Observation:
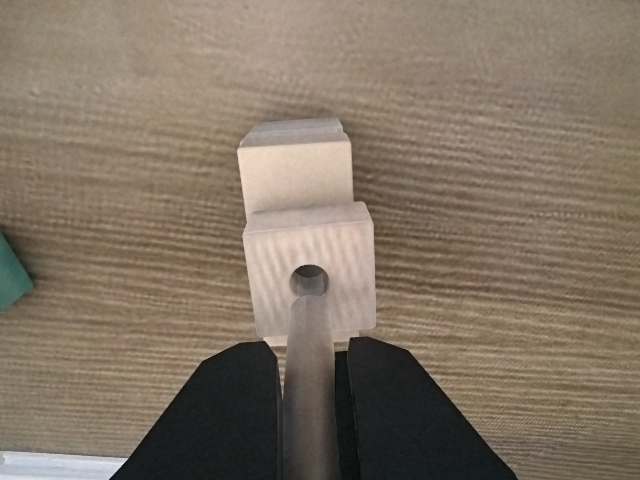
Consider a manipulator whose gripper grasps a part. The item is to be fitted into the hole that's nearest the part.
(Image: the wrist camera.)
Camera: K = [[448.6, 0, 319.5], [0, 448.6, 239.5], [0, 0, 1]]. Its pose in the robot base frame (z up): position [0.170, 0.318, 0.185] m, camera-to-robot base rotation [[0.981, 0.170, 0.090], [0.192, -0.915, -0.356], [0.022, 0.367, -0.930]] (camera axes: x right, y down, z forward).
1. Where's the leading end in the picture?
(310, 312)
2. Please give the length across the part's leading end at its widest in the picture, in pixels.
41 px
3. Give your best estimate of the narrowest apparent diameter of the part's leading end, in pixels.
36 px
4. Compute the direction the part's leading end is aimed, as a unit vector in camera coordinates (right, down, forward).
[-0.02, -0.37, 0.93]
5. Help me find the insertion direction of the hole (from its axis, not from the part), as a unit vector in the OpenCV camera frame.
[-0.02, -0.37, 0.93]
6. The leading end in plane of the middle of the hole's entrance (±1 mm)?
no
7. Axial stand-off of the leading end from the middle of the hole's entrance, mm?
9.2 mm
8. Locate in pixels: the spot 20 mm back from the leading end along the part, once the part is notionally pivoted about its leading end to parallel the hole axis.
(310, 369)
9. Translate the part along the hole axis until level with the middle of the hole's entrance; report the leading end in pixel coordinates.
(309, 292)
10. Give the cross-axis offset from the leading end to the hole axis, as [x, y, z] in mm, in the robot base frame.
[-0.5, 2.4, 0.0]
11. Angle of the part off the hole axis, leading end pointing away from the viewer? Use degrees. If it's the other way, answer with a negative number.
0
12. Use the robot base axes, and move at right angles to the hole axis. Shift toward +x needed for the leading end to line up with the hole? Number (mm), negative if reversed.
-0.5
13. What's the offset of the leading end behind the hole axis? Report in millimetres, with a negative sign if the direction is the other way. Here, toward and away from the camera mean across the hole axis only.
2.4
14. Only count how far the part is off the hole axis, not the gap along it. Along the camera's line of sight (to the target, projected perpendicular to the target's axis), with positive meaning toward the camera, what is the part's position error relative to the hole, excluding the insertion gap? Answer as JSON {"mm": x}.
{"mm": -2.4}
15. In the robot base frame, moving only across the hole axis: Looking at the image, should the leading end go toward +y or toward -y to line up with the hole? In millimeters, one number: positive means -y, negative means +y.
-2.4
